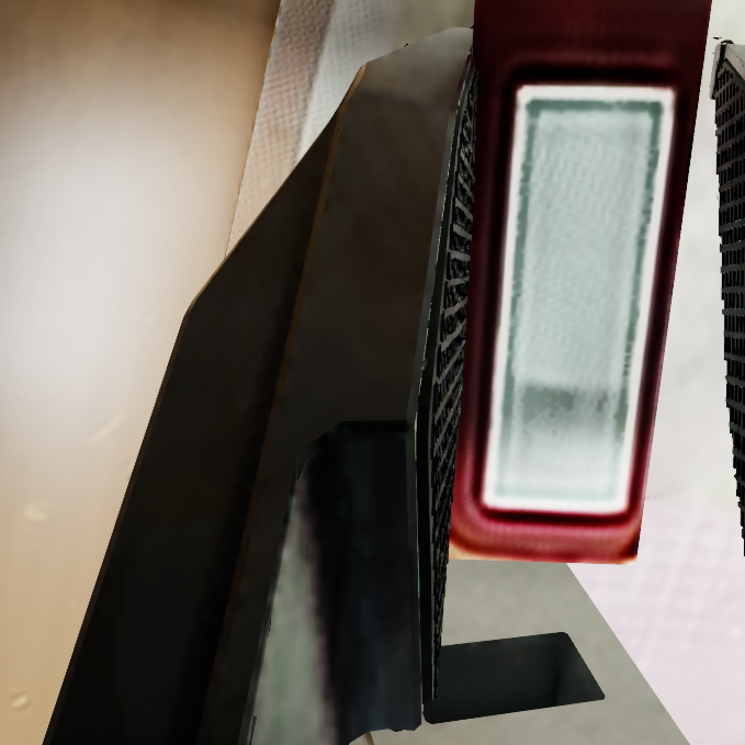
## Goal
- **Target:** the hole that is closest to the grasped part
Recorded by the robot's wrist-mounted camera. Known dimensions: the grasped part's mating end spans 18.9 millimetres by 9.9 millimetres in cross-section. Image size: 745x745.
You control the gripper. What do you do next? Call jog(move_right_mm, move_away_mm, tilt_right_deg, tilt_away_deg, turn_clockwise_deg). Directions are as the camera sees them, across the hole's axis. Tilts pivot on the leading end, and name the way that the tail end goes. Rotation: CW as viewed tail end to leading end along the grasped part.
jog(-1.6, -2.6, 4, 11, -23)
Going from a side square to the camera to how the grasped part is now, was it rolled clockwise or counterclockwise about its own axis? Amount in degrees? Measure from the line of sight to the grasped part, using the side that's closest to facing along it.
2.9° counterclockwise
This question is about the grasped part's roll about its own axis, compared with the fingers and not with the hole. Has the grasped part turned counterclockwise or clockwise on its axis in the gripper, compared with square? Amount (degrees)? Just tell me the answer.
0.2° clockwise
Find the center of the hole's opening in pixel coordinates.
[501, 674]
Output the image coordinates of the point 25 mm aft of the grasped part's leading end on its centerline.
[556, 327]
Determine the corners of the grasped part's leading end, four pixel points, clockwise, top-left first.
[452, 495], [630, 509], [636, 579], [444, 563]
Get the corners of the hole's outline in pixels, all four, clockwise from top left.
[396, 651], [566, 631], [608, 699], [427, 724]
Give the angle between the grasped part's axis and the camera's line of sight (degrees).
47.5
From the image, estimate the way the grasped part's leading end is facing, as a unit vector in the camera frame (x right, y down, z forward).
[-0.03, 0.93, 0.38]
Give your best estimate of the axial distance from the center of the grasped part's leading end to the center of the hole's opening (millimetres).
14.8
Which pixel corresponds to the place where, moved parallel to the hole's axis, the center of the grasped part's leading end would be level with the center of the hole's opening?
[519, 661]
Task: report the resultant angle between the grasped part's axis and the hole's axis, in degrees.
11.5
